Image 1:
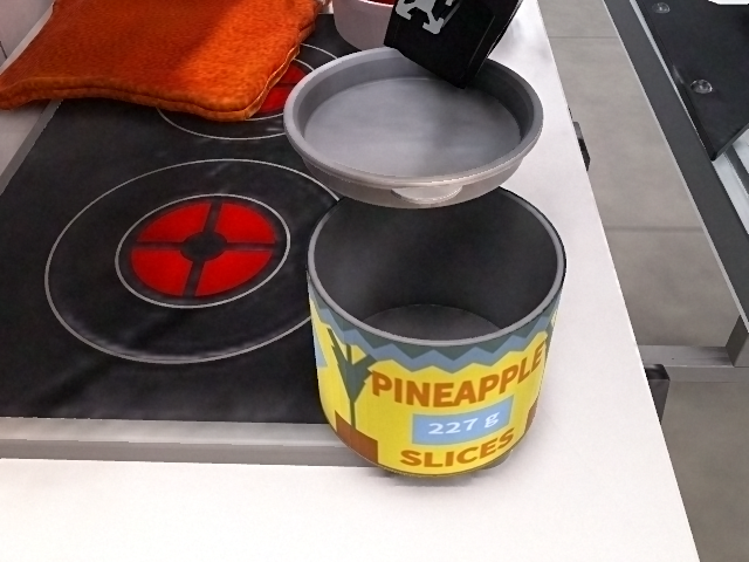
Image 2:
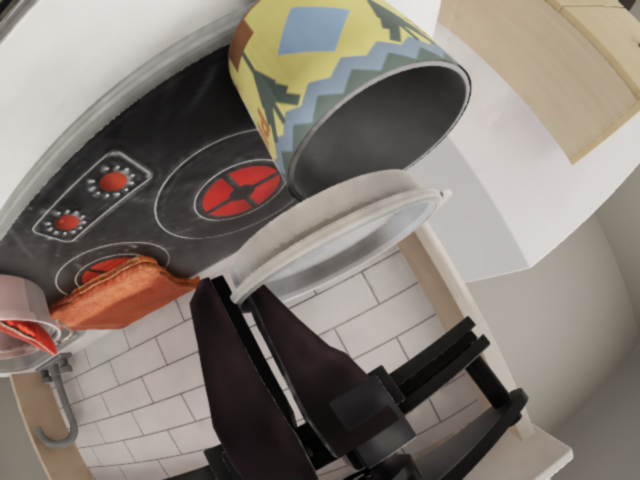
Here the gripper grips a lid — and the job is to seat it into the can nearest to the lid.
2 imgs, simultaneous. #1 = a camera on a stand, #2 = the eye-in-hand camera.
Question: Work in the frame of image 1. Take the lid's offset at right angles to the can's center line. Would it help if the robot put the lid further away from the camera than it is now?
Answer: No
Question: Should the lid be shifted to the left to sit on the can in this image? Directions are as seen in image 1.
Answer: No
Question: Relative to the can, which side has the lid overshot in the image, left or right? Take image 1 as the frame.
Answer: Left
